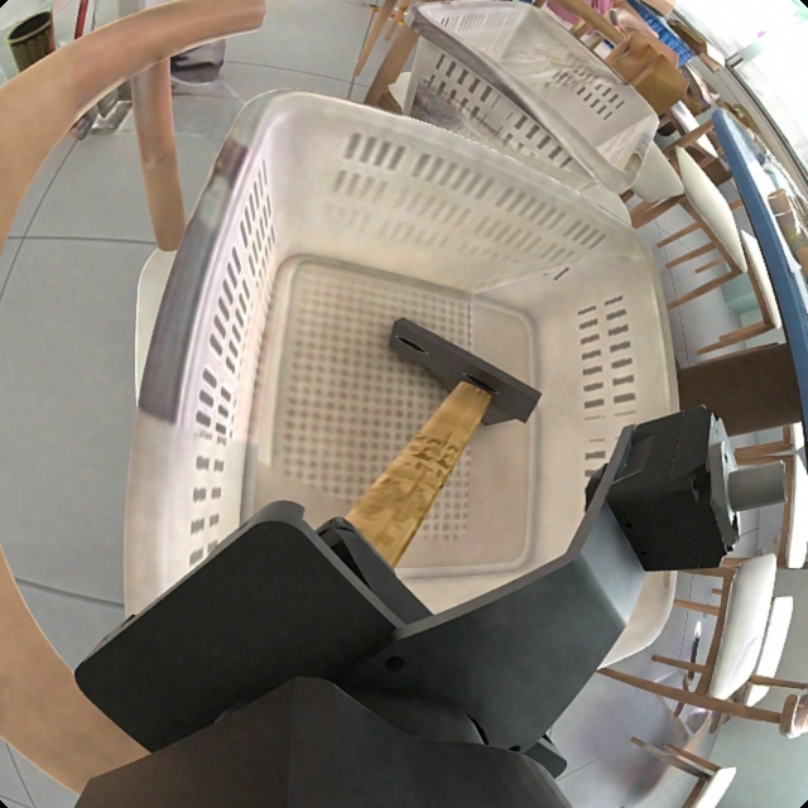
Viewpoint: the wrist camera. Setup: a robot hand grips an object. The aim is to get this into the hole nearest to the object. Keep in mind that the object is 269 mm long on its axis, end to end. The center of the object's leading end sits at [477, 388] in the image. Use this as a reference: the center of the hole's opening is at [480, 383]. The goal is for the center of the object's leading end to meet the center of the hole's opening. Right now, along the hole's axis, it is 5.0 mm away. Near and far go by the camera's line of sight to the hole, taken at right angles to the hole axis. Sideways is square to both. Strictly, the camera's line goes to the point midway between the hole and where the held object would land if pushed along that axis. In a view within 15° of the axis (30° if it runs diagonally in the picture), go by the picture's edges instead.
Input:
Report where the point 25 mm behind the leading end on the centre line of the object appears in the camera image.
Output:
[470, 398]
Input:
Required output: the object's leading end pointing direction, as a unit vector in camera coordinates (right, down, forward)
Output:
[0.39, -0.36, 0.85]
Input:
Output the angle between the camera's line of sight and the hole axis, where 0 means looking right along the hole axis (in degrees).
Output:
33
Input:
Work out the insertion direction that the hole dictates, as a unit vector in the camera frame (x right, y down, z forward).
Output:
[0.53, -0.45, 0.72]
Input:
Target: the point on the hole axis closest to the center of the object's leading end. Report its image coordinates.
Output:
[478, 385]
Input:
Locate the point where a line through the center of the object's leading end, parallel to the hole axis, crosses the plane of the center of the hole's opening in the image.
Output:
[479, 386]
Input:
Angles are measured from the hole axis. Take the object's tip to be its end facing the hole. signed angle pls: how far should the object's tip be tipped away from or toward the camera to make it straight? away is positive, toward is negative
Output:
-11°
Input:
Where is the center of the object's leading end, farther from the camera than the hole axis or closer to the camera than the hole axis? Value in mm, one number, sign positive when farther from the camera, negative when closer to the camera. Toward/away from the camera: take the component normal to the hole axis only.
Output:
3.5
